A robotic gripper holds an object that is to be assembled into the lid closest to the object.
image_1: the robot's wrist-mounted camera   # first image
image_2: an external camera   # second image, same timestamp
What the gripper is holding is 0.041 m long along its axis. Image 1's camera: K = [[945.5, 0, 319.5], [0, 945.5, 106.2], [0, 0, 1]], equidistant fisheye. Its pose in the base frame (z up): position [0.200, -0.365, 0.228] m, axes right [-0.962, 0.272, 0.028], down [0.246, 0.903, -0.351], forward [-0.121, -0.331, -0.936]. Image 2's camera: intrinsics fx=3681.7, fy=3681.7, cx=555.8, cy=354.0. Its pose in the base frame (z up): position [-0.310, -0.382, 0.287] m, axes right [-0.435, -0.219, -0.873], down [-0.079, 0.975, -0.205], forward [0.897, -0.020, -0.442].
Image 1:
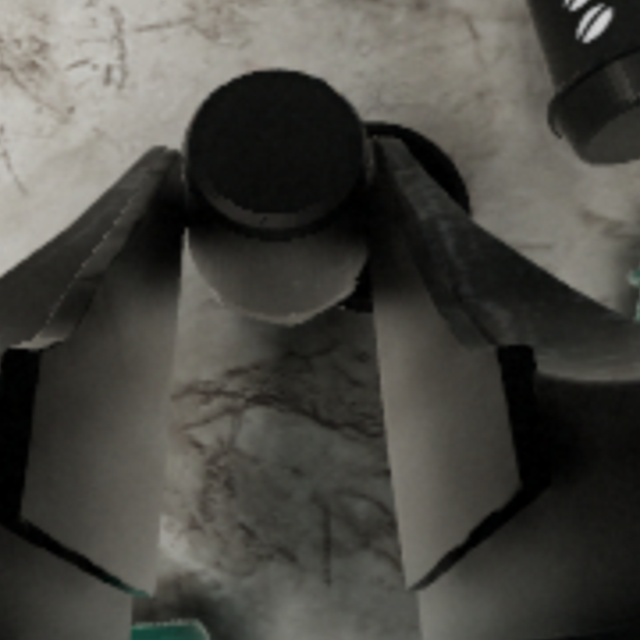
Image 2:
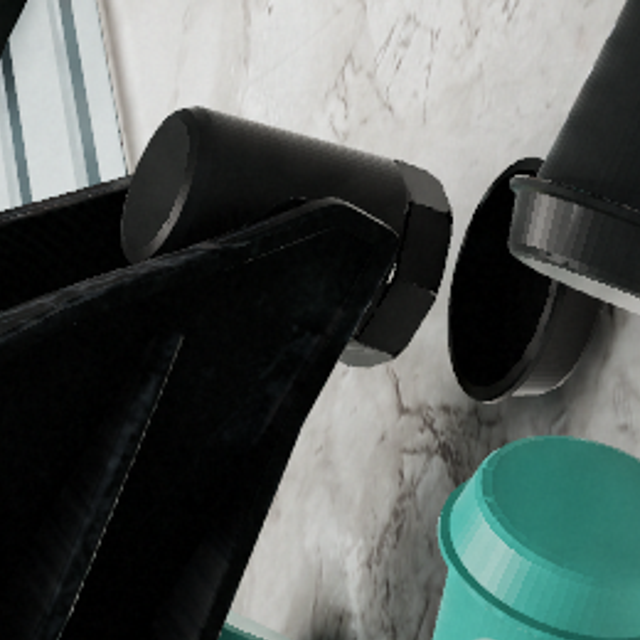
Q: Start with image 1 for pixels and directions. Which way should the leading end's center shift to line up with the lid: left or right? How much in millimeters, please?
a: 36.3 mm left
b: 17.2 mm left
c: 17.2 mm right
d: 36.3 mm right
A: c
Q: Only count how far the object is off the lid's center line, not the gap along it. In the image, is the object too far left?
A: Yes
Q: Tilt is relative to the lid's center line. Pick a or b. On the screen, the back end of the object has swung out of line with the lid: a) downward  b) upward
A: b
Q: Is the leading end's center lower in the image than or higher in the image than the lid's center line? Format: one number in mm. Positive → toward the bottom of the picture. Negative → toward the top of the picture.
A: 6.9
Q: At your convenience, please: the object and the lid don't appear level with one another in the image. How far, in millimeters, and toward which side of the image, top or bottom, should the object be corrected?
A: Toward the top, 6.9 mm
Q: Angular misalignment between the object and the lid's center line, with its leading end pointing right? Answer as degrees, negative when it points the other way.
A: 0
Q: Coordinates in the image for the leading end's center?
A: [280, 240]
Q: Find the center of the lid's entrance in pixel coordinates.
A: [374, 213]
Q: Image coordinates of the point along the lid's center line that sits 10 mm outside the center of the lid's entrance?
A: [379, 199]
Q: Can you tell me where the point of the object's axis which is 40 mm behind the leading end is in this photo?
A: [275, 146]
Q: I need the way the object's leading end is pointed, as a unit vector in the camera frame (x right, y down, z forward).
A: [-0.02, 0.44, 0.90]
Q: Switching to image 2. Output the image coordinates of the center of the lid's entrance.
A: [502, 278]
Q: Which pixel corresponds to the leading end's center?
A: [400, 272]
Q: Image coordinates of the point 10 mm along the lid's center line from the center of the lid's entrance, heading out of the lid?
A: [441, 263]
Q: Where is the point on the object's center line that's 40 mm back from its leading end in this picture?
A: [162, 186]
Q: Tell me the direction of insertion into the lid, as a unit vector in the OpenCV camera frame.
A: [0.87, 0.21, 0.44]
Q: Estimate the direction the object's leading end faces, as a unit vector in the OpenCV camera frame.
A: [0.84, 0.30, 0.46]
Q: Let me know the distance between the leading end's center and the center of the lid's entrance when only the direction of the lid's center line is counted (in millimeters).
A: 8.1 mm
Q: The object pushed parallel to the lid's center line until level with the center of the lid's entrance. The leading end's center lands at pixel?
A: [448, 283]
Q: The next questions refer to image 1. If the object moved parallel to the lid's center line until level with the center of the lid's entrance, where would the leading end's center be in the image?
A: [280, 250]
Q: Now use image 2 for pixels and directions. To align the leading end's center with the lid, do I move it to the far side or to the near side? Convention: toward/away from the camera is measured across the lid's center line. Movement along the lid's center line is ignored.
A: Near side
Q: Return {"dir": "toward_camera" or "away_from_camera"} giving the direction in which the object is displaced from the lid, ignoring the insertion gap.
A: {"dir": "away_from_camera"}
